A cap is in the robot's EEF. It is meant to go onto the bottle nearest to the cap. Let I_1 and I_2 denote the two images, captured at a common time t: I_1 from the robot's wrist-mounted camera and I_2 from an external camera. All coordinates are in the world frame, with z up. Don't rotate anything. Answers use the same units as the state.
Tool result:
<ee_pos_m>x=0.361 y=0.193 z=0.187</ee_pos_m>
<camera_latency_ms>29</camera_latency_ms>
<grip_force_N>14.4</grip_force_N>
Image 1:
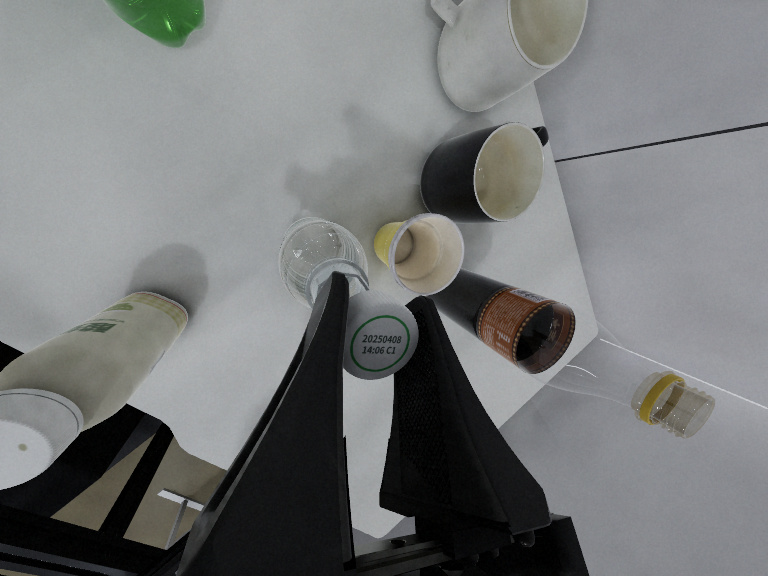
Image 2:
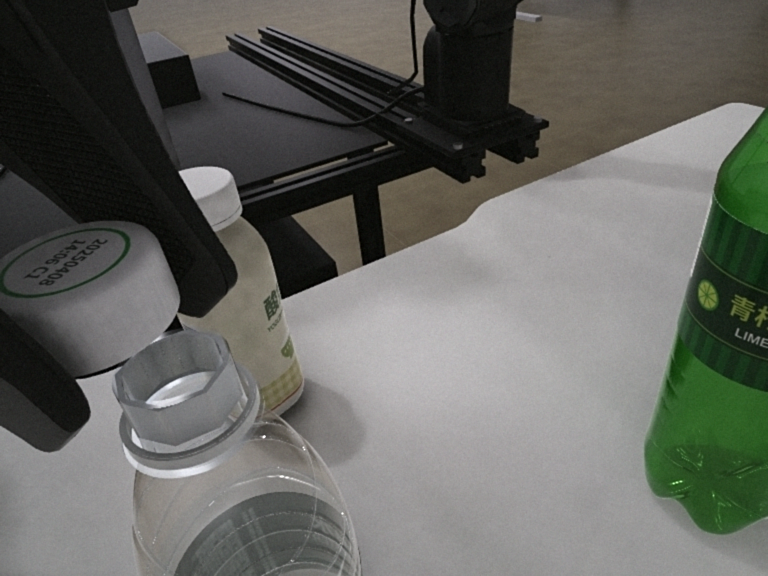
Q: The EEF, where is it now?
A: x=0.361 y=0.193 z=0.187
